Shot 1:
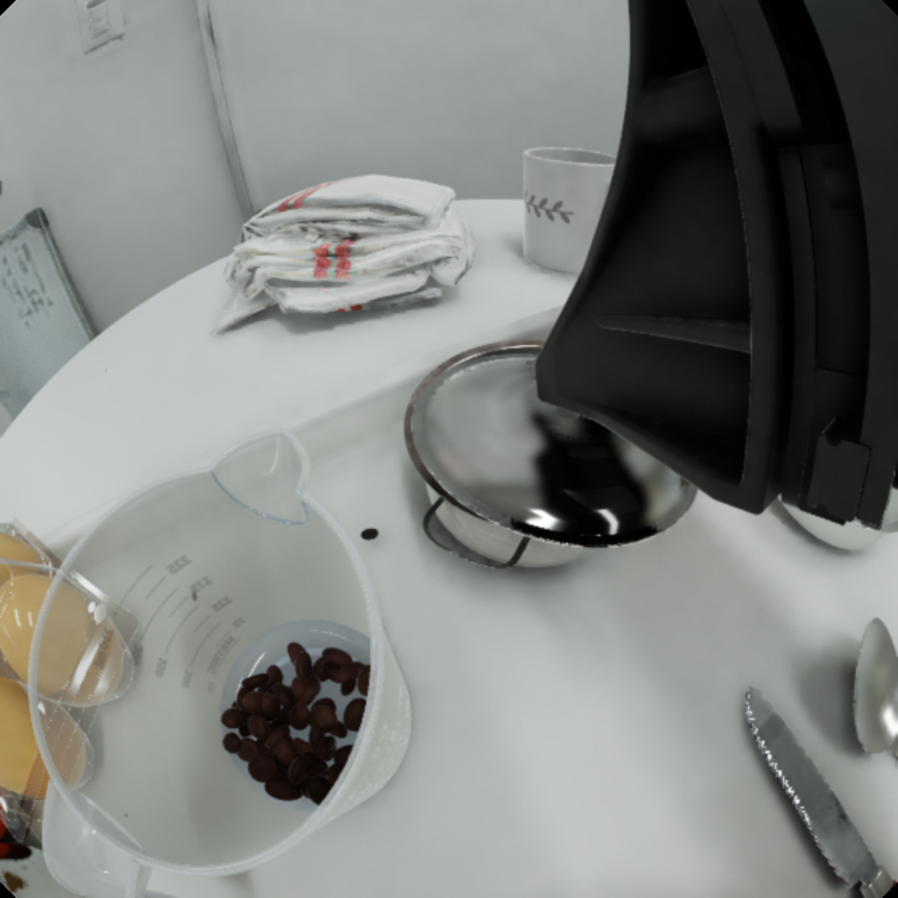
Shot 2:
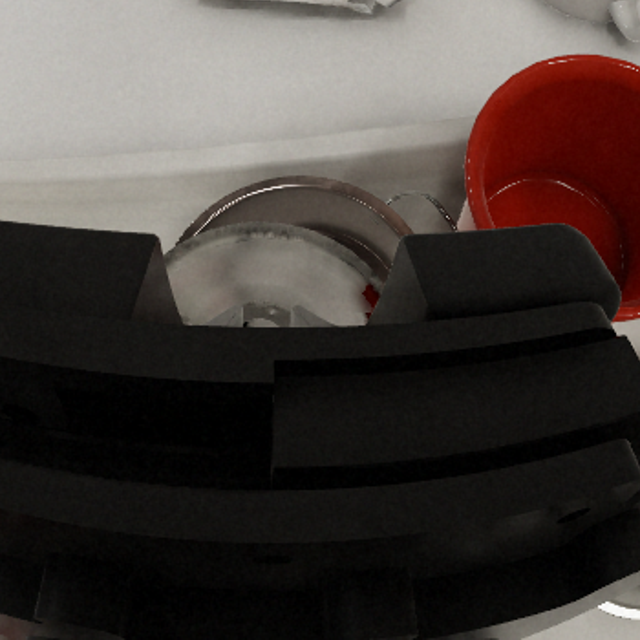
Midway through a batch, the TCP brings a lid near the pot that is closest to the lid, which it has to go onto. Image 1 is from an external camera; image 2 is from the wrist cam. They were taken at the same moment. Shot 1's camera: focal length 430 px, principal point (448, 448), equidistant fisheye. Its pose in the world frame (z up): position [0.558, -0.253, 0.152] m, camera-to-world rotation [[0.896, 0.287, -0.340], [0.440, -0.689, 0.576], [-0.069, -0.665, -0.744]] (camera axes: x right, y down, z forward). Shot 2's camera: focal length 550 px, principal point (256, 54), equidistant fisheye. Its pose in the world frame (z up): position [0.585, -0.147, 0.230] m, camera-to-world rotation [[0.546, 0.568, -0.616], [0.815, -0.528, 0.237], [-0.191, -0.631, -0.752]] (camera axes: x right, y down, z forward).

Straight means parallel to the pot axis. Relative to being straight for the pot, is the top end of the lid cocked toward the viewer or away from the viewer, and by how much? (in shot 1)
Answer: Away from the viewer, 10°
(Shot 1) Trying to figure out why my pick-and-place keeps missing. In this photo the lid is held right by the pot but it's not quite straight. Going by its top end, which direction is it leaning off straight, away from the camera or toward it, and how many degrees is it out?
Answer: Away from the camera, 10°
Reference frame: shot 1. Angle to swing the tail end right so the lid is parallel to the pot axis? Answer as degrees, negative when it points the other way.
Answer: -5
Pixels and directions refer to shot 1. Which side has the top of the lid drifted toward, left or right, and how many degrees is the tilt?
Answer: Right, 5°
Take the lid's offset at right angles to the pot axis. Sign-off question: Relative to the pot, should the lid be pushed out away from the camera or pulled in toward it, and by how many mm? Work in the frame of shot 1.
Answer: Out away from the camera, 20 mm
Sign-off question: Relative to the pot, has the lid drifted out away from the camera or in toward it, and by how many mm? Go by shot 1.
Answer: In toward the camera, 20 mm
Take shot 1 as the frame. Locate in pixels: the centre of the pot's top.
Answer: (537, 414)
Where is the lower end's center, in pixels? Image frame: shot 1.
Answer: (561, 427)
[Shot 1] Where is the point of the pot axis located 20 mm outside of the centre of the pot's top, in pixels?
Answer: (542, 372)
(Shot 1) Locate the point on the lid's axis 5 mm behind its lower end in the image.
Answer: (565, 414)
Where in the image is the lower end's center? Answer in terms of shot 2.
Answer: (259, 352)
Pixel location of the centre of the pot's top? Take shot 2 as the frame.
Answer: (290, 301)
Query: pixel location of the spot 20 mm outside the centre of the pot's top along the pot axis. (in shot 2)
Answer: (282, 286)
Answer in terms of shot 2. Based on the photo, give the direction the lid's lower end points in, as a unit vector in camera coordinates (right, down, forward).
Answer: [0.01, 0.68, 0.73]
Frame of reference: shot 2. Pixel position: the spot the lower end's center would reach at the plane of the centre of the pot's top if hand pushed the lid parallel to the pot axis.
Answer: (267, 359)
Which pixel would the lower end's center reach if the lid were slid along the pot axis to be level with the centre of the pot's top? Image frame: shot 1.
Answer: (556, 459)
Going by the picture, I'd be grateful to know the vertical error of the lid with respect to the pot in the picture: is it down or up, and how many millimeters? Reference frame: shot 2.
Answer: Down, 21 mm
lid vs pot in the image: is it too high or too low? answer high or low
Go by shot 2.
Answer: low
